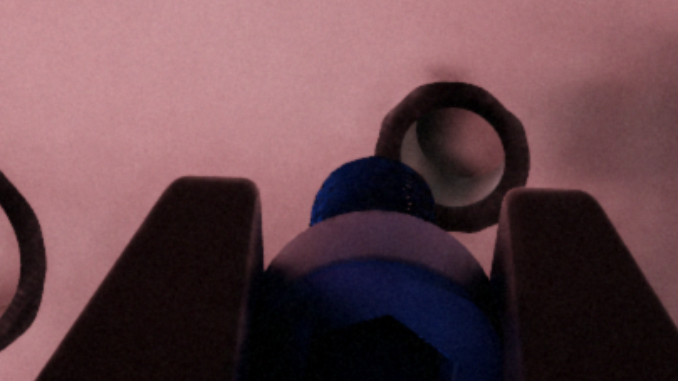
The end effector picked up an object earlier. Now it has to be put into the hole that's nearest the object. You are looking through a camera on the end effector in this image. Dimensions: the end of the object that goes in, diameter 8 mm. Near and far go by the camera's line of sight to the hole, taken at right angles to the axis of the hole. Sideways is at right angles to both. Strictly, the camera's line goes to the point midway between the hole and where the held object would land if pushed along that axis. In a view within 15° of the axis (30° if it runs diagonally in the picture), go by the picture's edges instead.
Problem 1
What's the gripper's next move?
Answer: Tilt the object's back end 9 deg to the left and 5 deg away from the viewer, pivoting on its leading end. Move the object 3 mm to the right and 2 mm away from the viewer. Then guide it straight in.
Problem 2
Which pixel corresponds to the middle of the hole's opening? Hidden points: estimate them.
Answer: [451, 158]
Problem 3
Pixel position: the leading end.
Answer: [374, 213]
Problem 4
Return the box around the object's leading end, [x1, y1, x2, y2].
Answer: [312, 153, 436, 272]
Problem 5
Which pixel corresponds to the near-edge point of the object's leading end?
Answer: [401, 159]
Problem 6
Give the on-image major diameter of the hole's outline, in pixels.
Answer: 106 px
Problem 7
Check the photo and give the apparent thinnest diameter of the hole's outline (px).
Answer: 100 px
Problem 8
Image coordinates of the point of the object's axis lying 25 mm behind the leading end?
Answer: [374, 365]
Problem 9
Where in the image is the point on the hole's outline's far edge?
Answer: [428, 203]
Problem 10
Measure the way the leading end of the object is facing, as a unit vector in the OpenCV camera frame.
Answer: [0.05, -0.24, 0.97]
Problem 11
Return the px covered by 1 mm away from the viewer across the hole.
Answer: 11.5
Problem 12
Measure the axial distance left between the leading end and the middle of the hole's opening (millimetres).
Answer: 26 mm
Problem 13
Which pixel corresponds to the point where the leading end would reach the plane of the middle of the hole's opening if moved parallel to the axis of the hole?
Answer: [427, 121]
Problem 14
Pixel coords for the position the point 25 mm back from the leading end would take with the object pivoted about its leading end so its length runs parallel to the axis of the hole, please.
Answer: [285, 367]
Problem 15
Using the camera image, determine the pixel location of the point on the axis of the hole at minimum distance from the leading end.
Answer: [405, 261]
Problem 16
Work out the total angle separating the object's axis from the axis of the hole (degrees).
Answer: 10 deg
